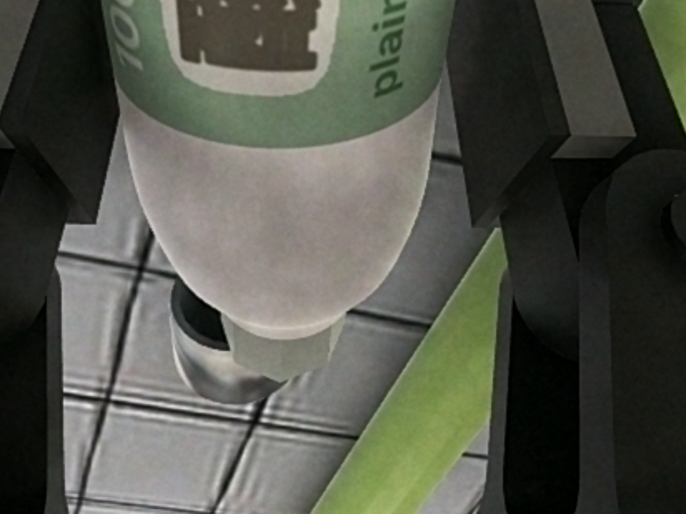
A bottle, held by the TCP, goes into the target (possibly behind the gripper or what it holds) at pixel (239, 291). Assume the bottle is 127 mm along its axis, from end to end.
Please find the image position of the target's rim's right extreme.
[298, 286]
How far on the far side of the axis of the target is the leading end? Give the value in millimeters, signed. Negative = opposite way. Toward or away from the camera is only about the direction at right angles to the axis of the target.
-11.7
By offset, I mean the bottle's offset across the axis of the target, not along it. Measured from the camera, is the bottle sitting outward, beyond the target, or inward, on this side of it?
Inward
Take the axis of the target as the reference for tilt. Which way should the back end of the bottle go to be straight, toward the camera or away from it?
Away from the camera, by 4°.
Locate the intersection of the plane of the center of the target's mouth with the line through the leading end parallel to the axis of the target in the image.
[283, 345]
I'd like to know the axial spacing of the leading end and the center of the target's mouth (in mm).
5.9
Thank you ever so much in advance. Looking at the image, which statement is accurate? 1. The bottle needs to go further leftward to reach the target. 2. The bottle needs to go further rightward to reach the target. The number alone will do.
1
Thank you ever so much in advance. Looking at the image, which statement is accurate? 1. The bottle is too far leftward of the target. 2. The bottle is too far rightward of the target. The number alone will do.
2
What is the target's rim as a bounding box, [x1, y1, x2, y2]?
[179, 246, 297, 344]
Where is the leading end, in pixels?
[283, 321]
